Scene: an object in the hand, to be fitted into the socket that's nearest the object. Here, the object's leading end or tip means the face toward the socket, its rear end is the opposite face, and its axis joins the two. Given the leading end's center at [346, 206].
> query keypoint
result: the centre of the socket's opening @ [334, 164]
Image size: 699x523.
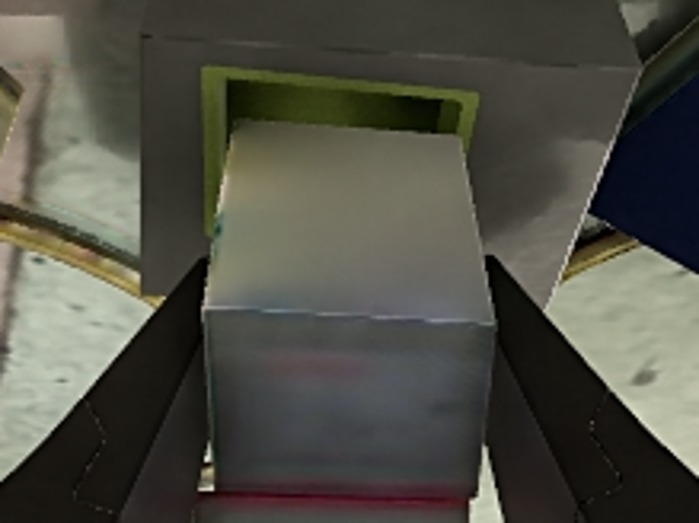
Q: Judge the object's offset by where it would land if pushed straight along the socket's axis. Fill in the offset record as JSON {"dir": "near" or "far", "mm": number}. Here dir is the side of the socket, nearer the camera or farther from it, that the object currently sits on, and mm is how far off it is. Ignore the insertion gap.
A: {"dir": "near", "mm": 2}

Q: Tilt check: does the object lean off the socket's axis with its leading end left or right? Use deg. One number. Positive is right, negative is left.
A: 1

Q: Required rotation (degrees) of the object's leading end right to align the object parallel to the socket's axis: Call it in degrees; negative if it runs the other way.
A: -1

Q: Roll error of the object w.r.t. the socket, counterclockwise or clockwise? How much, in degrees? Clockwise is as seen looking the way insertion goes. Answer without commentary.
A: Counterclockwise, 3 degrees

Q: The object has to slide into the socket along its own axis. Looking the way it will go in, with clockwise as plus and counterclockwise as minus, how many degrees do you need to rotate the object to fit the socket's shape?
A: +3°

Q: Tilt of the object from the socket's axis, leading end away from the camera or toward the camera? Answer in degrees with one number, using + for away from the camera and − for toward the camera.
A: 12

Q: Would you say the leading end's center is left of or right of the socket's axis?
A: Right

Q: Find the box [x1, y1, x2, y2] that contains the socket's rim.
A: [209, 78, 471, 238]

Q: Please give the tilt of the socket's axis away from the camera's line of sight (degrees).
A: 48 degrees

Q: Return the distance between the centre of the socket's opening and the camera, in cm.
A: 18.6 cm

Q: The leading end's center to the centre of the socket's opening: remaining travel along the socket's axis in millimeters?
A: 11 mm

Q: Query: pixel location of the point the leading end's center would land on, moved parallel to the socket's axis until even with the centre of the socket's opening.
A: [344, 156]

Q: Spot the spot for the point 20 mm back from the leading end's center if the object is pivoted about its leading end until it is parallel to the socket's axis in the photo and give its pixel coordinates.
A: [349, 309]
